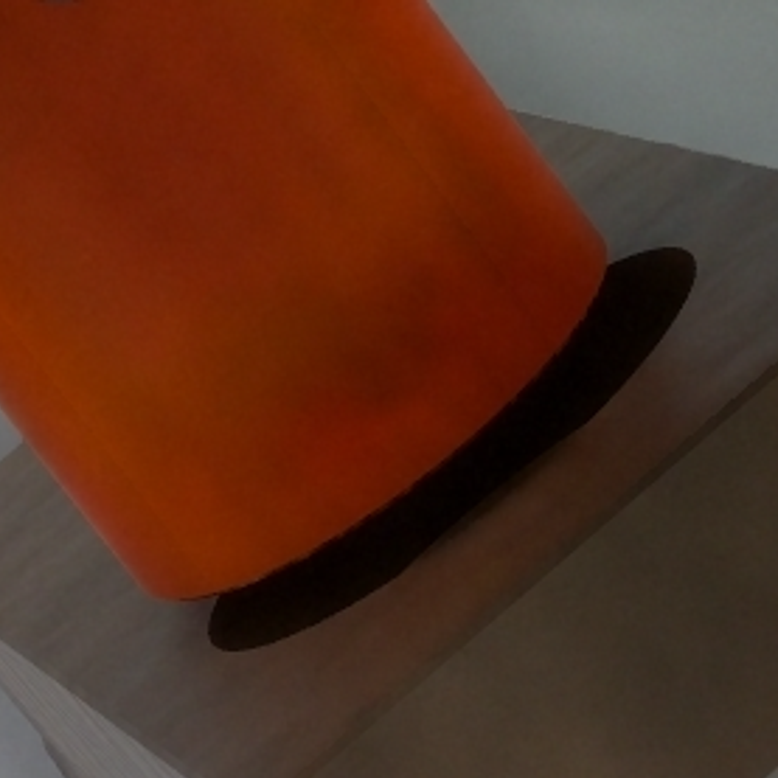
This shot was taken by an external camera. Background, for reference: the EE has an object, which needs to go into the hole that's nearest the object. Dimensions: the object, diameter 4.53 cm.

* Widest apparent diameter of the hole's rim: 616 px
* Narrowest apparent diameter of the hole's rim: 140 px
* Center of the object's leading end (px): (373, 415)
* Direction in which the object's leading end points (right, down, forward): [0.57, 0.76, 0.31]
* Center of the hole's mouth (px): (450, 446)
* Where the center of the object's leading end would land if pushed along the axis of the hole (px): (394, 439)
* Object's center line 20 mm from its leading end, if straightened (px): (214, 219)
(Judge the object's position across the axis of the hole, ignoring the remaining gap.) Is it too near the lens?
No
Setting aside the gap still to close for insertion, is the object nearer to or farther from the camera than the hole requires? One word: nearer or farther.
farther
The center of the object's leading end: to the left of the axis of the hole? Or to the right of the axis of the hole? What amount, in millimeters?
3.0 mm left
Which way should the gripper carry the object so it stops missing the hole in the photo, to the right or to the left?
It should carry it to the right.
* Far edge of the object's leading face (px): (325, 353)
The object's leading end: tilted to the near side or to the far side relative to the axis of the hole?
Far side
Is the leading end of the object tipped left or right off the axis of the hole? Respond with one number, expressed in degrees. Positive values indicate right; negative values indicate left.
-2
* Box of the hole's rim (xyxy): [208, 248, 696, 651]
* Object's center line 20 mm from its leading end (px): (223, 217)
